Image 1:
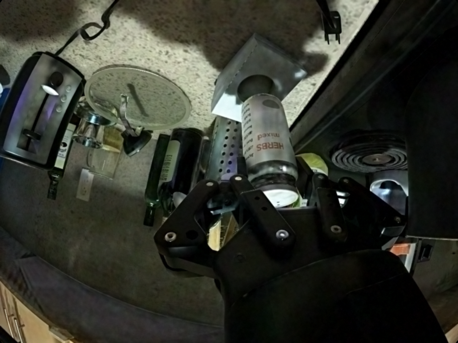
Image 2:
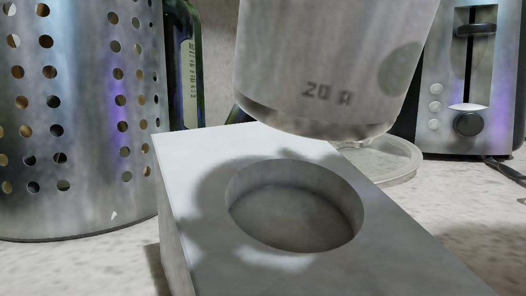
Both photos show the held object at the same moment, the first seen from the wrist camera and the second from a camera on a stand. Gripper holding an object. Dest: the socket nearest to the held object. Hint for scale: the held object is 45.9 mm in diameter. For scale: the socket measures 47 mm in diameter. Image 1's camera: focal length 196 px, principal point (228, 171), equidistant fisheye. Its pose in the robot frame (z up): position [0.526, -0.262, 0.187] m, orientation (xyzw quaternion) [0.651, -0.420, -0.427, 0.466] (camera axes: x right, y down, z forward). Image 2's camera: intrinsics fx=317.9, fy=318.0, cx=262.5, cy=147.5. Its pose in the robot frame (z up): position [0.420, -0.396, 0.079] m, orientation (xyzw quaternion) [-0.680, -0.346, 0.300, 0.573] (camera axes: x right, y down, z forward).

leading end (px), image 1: (261, 108)
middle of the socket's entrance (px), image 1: (256, 90)
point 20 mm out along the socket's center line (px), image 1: (259, 101)
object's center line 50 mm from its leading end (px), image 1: (267, 144)
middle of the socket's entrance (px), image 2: (294, 197)
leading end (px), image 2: (310, 110)
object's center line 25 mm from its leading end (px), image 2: (330, 17)
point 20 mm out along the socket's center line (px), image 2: (303, 147)
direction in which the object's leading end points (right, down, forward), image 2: [-0.14, 0.88, 0.46]
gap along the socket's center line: 33 mm
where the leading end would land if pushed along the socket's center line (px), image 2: (294, 197)
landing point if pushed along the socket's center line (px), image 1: (256, 90)
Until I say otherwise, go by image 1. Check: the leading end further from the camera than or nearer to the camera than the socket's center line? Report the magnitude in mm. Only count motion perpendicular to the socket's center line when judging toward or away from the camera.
0 mm
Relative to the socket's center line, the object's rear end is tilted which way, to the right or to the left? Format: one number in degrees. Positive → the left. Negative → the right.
5
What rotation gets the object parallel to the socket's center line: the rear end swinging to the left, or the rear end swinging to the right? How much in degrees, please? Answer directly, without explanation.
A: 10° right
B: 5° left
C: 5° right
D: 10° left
C
